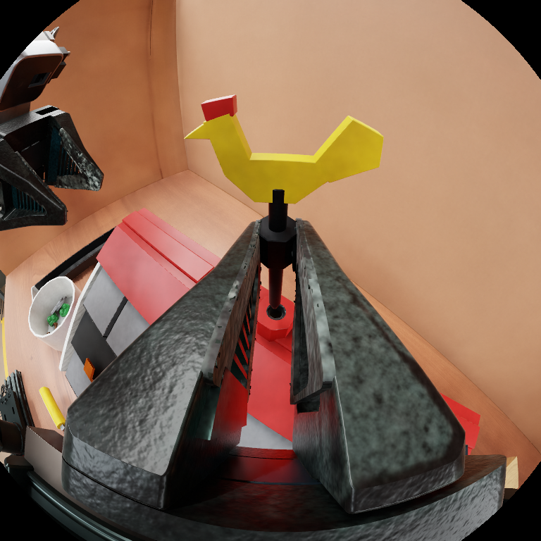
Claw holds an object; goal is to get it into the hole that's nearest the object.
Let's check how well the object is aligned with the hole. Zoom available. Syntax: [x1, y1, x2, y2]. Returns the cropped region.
[230, 260, 330, 360]
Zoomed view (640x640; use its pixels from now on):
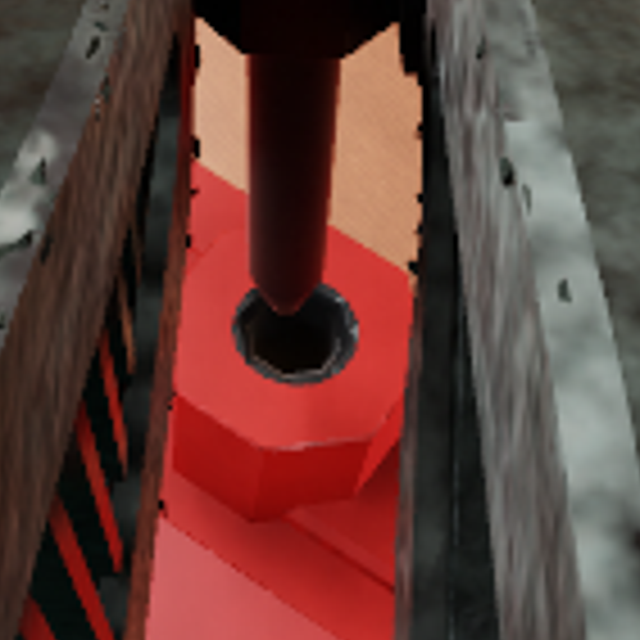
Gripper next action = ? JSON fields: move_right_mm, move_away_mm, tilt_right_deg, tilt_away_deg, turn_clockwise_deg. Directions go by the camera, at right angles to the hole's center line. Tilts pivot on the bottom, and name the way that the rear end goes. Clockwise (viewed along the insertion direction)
{"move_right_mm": 1.3, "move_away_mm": 2.1, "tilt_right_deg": 4, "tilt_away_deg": 1, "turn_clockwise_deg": 0}
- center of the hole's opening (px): (295, 329)
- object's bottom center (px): (284, 302)
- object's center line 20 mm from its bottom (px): (290, 161)
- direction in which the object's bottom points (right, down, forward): [0.00, 0.62, 0.78]
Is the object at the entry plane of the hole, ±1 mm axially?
no
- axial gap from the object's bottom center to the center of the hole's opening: 8.0 mm
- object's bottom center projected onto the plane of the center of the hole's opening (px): (276, 347)
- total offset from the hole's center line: 2.4 mm
